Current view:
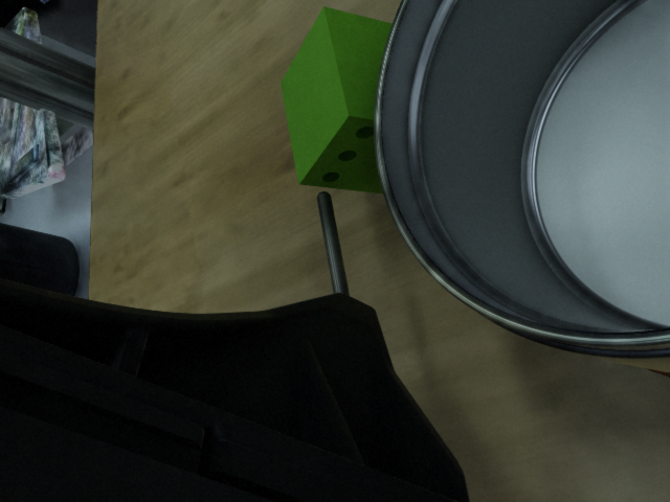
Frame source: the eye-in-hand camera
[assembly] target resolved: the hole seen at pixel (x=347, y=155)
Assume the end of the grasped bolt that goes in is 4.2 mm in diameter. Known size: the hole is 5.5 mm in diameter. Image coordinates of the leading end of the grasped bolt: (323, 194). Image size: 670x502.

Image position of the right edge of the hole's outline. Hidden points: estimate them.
(356, 153)
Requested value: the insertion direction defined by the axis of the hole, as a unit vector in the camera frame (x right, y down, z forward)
[-0.17, -0.88, 0.44]
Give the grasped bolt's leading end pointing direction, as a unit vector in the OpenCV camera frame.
[-0.16, -0.89, 0.43]
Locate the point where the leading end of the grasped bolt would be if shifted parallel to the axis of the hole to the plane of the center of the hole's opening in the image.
(318, 168)
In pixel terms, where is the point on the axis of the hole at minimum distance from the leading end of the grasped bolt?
(353, 181)
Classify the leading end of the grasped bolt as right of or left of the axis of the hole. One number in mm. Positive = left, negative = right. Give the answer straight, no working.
9
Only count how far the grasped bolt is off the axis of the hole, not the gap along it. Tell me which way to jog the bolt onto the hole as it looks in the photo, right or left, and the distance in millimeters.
Right, 9 millimeters
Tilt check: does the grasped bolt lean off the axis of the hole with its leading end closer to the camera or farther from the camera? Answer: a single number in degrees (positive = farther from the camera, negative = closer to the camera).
0
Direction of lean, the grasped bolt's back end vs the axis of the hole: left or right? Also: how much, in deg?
1° left
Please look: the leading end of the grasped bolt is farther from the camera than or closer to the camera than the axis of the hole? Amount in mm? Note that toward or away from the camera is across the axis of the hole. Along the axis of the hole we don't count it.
3 mm farther
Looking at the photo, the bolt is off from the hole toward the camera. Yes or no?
No
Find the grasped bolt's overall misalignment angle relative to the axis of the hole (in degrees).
1
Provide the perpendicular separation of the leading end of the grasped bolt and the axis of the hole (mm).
10
